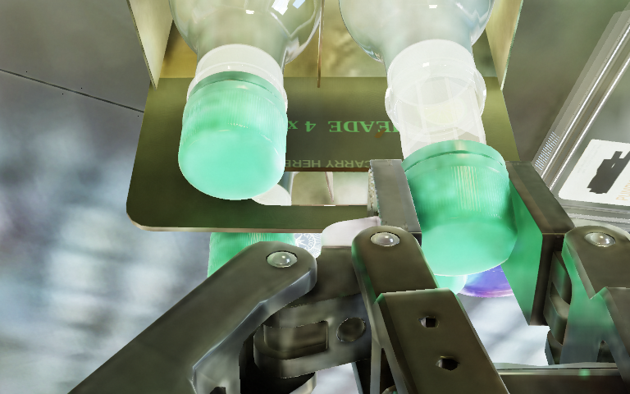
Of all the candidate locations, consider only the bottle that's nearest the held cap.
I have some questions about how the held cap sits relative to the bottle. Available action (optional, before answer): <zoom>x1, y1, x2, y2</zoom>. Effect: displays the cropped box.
<zoom>380, 80, 600, 300</zoom>
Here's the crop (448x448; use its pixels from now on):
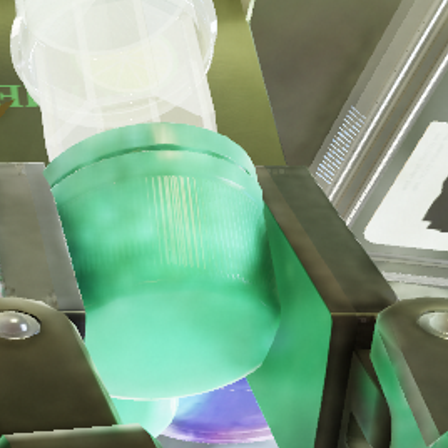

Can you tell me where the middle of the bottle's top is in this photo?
[133, 151]

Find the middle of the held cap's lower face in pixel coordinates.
[143, 191]

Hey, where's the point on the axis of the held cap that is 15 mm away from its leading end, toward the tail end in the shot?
[157, 302]

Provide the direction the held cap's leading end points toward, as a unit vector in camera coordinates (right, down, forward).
[0.00, -0.82, 0.58]

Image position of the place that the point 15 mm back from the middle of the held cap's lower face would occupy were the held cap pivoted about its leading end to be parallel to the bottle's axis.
[161, 294]

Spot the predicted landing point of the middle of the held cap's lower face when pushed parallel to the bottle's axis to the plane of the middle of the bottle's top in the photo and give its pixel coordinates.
[135, 148]

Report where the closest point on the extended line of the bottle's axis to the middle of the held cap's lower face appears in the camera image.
[140, 194]

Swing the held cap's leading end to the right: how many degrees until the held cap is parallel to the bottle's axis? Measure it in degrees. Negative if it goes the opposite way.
-2

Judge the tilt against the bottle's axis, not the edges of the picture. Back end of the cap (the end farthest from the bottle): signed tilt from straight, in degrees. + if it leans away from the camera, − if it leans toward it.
5°

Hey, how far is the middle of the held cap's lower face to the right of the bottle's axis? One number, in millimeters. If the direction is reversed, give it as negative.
+0.3

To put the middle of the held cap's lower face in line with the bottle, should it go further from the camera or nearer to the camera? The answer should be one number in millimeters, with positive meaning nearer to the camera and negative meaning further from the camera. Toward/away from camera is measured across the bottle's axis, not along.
-0.4
